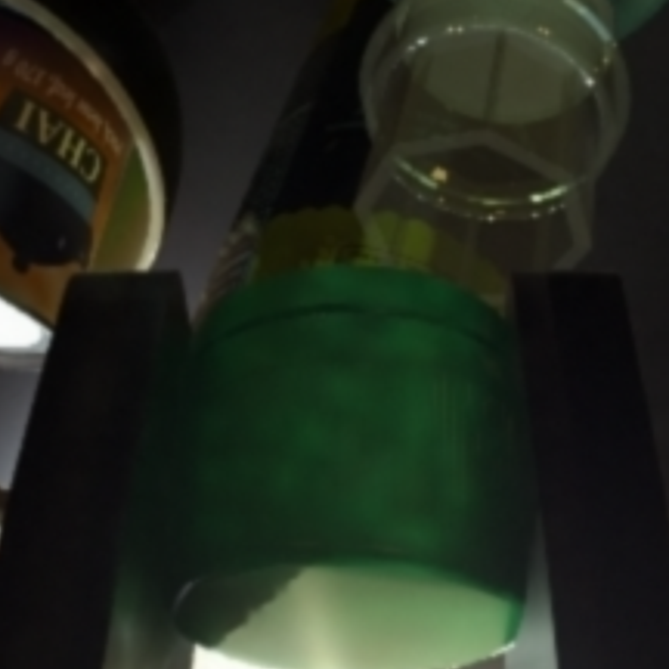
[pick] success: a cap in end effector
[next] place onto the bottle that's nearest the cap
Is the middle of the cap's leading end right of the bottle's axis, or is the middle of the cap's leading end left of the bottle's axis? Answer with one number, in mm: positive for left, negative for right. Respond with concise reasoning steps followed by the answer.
Leading end at (355, 371), bottle at (472, 226)
Gap along the axis ≈ 17.3 mm
Pushed straight on, it lands at (395, 216)
Its miss has a component of 77.3 px left
Scale that way ≈ 11.91 px/mm
Offset = 77.3 / 11.91 = 6.5 mm
Answer: 6.5

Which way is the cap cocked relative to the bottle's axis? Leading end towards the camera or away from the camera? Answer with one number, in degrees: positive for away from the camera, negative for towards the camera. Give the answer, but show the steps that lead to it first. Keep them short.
If it were straight, the cap would be seen about 51° from end-on
It's seen about 56° from end-on
Its back end leans 56 - 51 = 5° away from the camera, so its leading end points towards the camera
Answer: -5

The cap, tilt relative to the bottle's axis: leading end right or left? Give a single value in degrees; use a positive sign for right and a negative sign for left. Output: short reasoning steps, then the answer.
Leading end at (355, 371)
10 mm back along its center line: (351, 493)
If it were straight, that would be at (326, 483)
The difference has a component of 27.0 px right
At about 14.84 px/mm, that's 27.0 / 14.84 = 1.8 mm
Its back end leans asin(1.8 / 10) = 10° that way, so its leading end points left
Answer: -10

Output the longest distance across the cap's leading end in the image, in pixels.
335

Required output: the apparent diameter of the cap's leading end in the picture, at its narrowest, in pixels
191

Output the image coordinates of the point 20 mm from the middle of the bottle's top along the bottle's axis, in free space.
(438, 412)

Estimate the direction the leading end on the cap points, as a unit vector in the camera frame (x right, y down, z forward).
[0.04, -0.83, 0.56]
